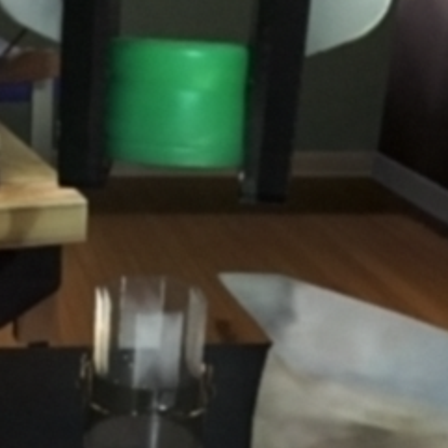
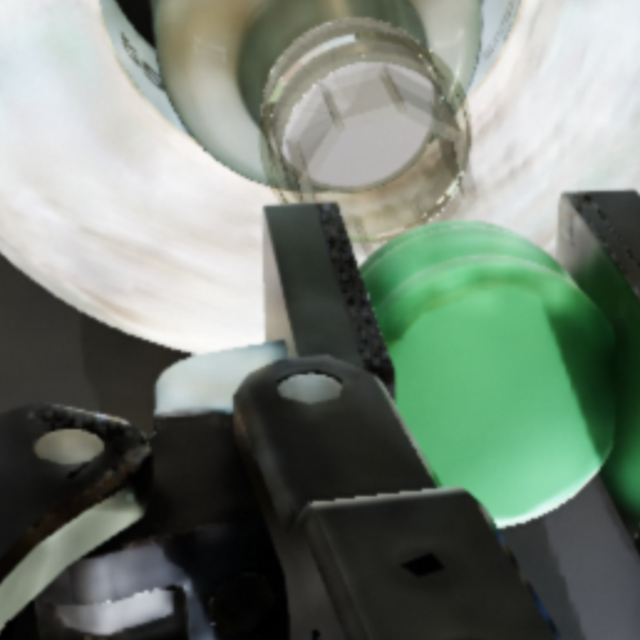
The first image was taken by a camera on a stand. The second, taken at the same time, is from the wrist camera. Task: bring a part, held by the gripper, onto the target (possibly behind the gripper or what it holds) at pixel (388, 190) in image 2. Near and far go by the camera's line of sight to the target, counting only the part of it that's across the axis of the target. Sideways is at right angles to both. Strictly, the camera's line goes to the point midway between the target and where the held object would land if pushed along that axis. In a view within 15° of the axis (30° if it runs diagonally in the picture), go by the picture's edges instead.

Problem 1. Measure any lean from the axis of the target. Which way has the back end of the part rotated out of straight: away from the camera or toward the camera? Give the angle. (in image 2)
Toward the camera, 6°

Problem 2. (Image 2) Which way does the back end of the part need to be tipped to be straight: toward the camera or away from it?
The back end needs to be tipped away from the camera.

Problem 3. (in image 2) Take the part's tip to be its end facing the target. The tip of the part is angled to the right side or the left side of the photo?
It is angled to the left side.

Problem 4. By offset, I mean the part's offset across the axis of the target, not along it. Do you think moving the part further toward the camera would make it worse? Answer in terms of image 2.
No

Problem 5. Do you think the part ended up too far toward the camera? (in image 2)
No

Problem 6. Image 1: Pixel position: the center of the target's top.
[151, 294]

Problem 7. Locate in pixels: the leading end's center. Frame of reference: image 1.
[172, 156]

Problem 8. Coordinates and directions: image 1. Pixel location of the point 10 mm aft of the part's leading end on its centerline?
[177, 95]

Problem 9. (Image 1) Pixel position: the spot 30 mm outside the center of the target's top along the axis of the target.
[162, 131]

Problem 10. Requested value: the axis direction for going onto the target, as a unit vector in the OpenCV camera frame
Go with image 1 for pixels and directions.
[-0.03, 0.93, 0.36]

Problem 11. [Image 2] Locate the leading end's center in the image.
[451, 341]

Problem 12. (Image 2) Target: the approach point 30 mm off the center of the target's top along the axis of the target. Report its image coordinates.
[435, 296]

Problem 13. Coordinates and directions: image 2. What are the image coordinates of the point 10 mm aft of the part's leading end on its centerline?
[472, 374]

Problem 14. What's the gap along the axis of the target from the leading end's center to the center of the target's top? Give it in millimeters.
27 mm

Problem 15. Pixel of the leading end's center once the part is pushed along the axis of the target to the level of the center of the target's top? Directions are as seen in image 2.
[407, 241]

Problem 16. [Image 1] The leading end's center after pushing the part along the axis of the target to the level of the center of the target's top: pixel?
[162, 308]
